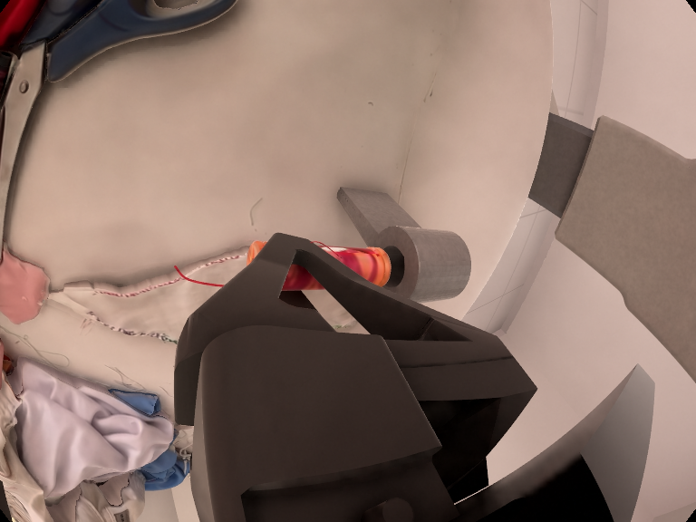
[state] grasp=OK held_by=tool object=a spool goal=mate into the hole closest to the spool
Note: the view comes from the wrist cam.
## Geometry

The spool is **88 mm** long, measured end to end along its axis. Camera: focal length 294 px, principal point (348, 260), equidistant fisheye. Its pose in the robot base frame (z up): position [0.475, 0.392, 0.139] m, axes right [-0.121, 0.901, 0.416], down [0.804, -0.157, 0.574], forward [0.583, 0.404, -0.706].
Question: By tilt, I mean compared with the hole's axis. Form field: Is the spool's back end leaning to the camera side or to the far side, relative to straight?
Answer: The back end leans 5° to the camera side.

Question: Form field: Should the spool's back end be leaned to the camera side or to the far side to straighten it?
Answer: The back end should be leaned 5° to the far side.

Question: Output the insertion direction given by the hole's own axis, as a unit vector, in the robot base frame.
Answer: [0.18, 0.98, 0.00]

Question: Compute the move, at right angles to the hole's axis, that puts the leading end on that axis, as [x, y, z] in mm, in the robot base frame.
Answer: [-0.7, 0.1, 0.0]

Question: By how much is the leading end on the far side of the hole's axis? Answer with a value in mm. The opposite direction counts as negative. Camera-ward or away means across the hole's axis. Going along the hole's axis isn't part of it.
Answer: 0

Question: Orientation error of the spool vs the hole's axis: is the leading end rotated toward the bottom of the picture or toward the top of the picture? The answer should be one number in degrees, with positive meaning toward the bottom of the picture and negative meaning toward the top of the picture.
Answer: 2

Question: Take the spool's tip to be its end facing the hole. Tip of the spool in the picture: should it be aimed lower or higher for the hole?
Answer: higher

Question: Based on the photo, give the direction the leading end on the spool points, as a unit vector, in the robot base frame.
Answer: [0.25, 0.97, -0.05]
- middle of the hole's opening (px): (391, 266)
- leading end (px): (378, 267)
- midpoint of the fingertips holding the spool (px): (285, 263)
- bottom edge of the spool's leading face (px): (378, 288)
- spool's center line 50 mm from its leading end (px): (276, 267)
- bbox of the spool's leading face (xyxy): [365, 247, 392, 288]
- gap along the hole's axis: 7 mm
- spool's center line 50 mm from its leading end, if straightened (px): (273, 270)
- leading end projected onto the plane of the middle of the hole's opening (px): (390, 267)
